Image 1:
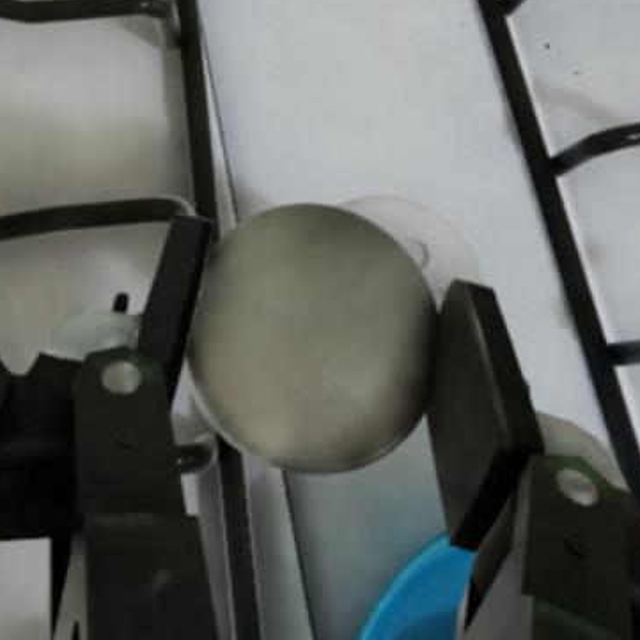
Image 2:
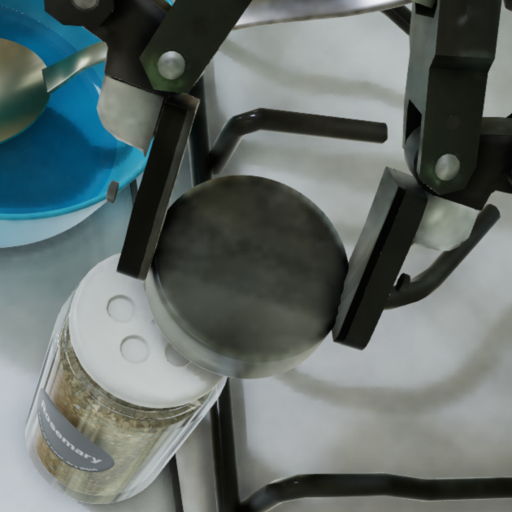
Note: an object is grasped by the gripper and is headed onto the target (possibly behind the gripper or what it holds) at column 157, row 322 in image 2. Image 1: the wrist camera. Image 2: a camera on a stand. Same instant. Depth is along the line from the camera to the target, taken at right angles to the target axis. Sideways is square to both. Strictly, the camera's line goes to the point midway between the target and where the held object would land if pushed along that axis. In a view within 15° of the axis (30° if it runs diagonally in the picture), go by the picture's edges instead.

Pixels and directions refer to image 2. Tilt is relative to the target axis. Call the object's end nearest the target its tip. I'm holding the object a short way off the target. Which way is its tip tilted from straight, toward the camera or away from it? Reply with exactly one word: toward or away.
away

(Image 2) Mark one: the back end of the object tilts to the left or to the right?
left

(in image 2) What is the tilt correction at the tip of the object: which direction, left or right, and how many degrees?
Left, 3.3°

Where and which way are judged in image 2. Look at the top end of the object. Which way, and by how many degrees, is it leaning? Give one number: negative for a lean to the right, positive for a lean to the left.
+3.3°

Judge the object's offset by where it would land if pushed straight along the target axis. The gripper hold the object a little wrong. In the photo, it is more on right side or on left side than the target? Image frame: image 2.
Right side

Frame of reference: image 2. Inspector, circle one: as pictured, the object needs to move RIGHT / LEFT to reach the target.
Left

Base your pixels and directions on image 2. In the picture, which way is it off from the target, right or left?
right

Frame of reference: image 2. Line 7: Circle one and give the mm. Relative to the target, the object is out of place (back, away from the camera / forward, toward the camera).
Back, away from the camera, 16.3 mm
